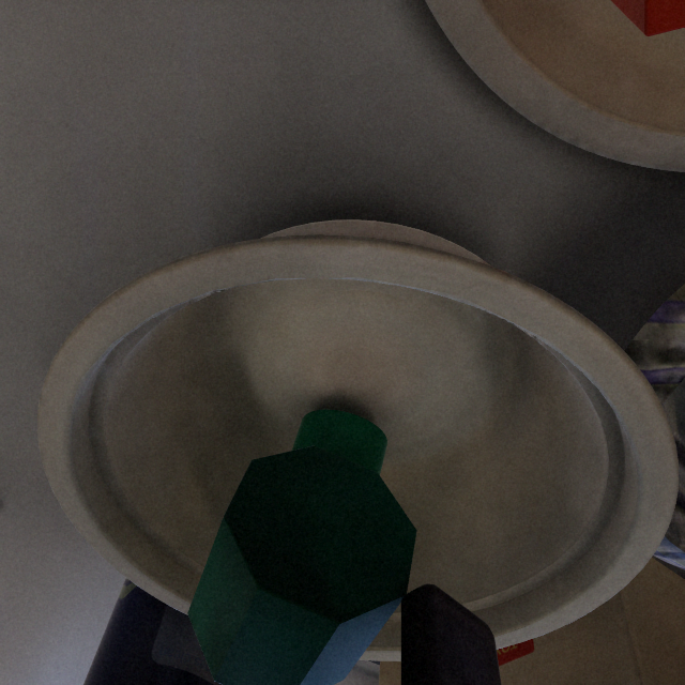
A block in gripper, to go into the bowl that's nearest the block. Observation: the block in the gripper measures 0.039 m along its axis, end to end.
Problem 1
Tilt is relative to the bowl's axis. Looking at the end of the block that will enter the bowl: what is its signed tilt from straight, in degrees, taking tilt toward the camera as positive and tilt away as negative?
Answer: -4.7°
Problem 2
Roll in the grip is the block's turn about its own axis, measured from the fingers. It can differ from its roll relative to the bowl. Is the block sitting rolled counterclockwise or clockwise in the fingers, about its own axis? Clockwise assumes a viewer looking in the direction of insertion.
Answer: counterclockwise
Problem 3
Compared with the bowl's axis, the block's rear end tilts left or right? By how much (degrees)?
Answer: left, 7.4 degrees
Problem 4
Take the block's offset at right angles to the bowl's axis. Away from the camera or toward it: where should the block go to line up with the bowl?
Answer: Away from it
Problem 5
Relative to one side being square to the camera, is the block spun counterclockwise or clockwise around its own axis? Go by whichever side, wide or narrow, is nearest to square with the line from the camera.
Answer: clockwise
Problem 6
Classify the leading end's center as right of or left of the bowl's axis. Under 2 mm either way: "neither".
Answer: left
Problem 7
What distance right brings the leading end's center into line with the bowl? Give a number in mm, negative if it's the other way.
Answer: 5.7
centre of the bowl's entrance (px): (343, 510)
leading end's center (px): (320, 508)
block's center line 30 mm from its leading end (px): (284, 616)
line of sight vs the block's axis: 49.5 degrees
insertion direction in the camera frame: [0.10, -0.62, 0.78]
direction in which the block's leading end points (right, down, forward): [0.22, -0.53, 0.82]
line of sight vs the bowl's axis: 53.5 degrees
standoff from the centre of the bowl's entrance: 3.0 mm
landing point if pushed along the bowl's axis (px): (322, 498)
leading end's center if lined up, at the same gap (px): (342, 520)
